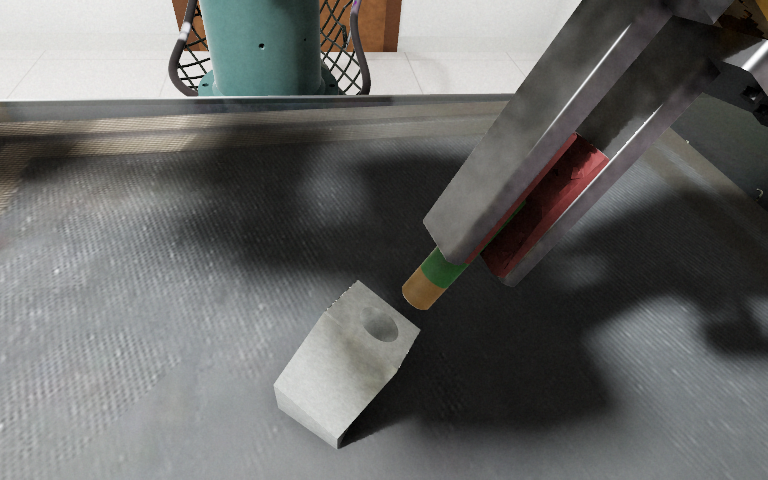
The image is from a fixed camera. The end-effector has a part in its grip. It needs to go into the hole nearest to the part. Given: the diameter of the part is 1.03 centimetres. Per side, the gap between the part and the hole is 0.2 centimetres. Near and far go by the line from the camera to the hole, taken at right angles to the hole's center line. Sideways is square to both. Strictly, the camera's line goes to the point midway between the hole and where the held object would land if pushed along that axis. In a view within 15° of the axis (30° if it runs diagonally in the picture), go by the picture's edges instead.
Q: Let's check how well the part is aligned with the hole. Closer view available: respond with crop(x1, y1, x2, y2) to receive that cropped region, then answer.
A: crop(320, 240, 470, 390)
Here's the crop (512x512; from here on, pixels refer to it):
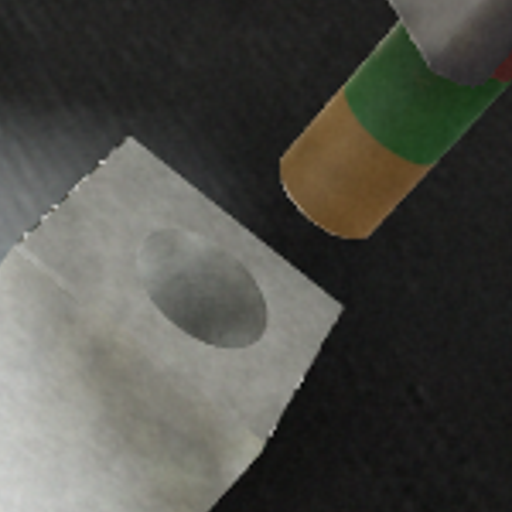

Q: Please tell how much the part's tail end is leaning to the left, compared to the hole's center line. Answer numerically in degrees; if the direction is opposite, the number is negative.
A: -2.3

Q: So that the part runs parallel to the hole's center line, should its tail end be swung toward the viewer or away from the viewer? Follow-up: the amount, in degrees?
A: toward, 2.3 deg
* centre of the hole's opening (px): [203, 287]
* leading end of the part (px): [316, 205]
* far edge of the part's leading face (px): [332, 184]
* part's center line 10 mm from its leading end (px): [384, 129]
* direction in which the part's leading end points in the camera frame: [-0.56, 0.71, 0.43]
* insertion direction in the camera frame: [-0.51, 0.72, 0.46]
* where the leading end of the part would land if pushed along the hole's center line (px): [232, 309]
